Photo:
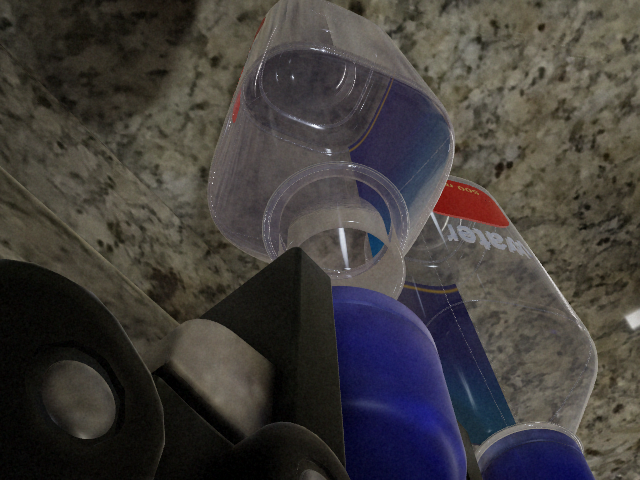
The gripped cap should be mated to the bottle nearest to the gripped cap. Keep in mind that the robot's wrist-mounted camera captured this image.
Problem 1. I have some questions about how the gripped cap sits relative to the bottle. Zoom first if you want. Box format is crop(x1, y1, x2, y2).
crop(130, 120, 490, 480)
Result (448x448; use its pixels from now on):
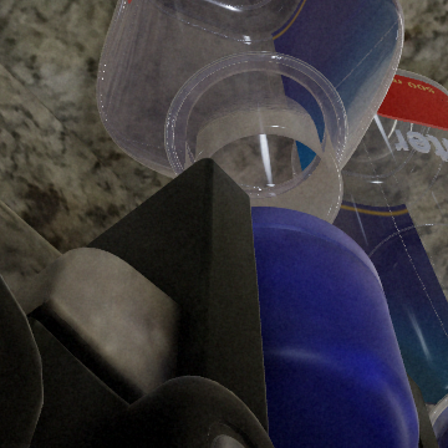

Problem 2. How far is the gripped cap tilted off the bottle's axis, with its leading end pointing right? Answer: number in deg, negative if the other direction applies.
1
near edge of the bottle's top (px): (256, 123)
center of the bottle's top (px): (263, 195)
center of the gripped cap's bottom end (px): (259, 312)

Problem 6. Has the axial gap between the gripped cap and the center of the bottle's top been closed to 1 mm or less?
no
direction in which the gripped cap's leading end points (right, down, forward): [0.00, -0.43, 0.90]

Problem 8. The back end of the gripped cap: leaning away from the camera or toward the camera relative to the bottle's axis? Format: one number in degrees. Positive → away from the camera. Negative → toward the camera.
-4
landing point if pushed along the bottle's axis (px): (248, 193)

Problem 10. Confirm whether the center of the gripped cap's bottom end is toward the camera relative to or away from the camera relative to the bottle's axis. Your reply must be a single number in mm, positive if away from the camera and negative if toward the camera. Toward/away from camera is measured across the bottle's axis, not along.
-0.5

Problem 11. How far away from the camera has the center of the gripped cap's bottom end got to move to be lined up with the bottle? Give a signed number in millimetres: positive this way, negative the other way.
0.5
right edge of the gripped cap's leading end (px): (383, 301)
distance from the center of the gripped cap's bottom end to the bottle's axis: 2.3 mm
